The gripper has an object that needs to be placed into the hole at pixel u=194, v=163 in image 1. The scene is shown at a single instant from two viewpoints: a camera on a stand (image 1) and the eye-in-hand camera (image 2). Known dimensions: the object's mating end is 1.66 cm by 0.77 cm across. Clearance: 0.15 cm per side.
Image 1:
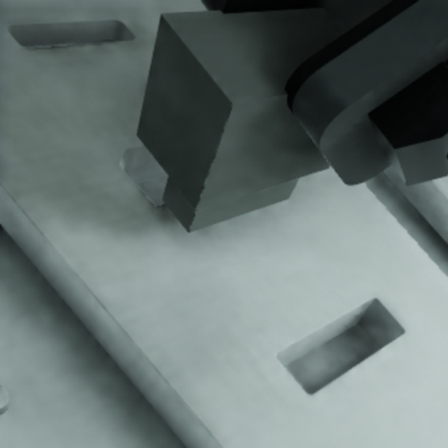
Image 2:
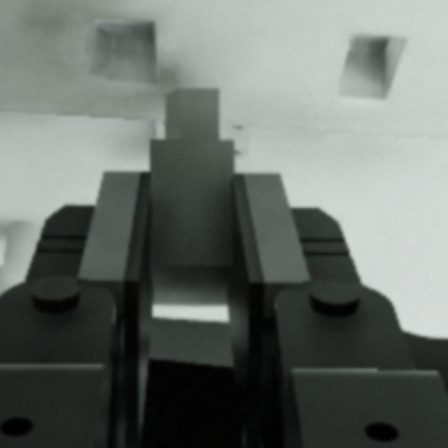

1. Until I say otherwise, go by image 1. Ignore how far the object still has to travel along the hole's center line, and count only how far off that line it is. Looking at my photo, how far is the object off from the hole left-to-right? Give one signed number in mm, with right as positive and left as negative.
+5.0 mm
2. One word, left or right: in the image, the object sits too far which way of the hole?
right
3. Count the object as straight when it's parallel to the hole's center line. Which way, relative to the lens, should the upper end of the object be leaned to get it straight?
Away from the lens
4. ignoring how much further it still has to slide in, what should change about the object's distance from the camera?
make it farther
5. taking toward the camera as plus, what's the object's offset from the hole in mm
+10.9 mm
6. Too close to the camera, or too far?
Too close.
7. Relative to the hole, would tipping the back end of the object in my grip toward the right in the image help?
No
